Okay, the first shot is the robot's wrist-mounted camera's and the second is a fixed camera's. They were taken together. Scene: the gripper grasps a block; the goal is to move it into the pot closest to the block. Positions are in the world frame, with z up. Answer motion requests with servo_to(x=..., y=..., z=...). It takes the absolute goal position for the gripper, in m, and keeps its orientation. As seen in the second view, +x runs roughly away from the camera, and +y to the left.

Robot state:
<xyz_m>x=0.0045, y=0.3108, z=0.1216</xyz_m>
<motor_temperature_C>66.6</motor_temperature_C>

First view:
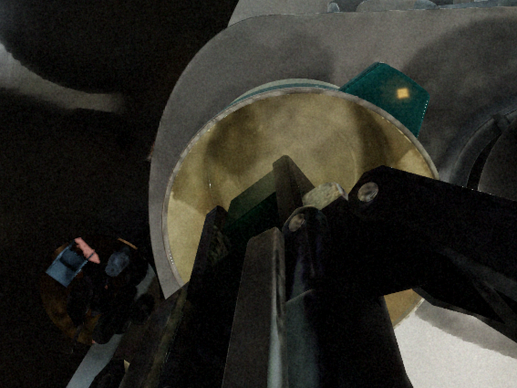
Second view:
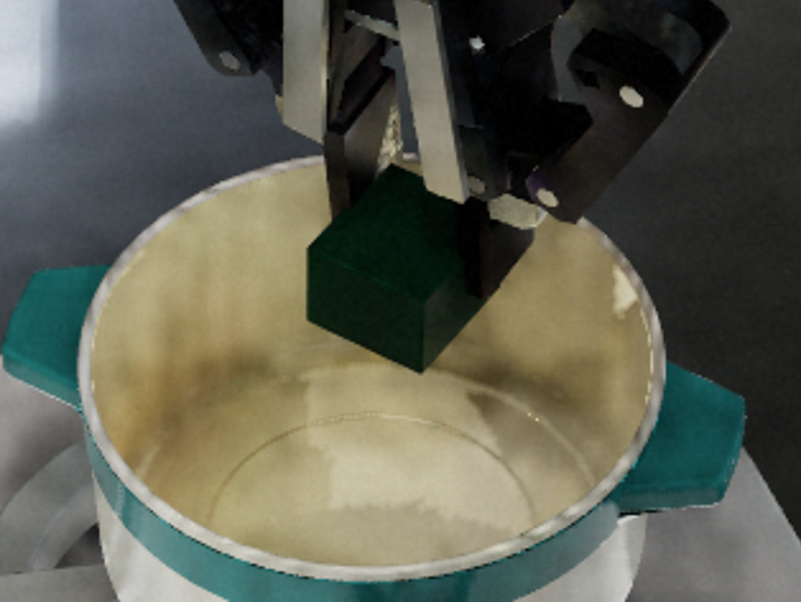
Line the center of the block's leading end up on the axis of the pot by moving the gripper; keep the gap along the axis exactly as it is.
servo_to(x=-0.0081, y=0.3176, z=0.1216)
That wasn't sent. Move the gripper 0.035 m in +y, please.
servo_to(x=0.0045, y=0.3458, z=0.1216)
